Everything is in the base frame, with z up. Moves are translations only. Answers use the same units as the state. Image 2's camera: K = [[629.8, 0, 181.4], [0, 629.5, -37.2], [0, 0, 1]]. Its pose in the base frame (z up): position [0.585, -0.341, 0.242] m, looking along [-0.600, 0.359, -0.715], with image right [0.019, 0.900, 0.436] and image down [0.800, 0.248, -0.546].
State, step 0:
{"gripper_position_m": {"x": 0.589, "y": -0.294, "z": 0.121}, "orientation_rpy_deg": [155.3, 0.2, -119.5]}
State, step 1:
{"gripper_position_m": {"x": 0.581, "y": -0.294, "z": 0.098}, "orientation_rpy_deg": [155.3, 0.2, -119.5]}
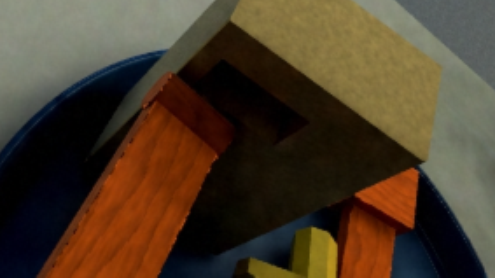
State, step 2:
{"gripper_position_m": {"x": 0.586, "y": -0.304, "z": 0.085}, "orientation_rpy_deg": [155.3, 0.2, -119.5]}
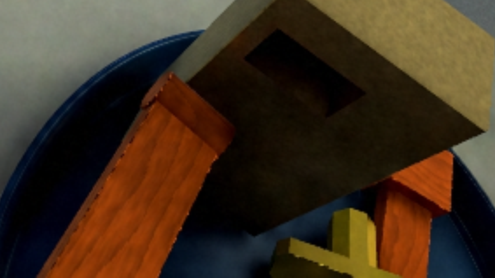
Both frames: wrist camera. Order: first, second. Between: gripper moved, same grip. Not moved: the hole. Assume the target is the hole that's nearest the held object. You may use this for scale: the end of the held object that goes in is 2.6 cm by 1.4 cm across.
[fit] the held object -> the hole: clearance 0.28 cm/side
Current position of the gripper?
{"x": 0.586, "y": -0.304, "z": 0.085}
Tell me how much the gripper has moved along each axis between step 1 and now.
{"x": 0.005, "y": -0.010, "z": -0.013}
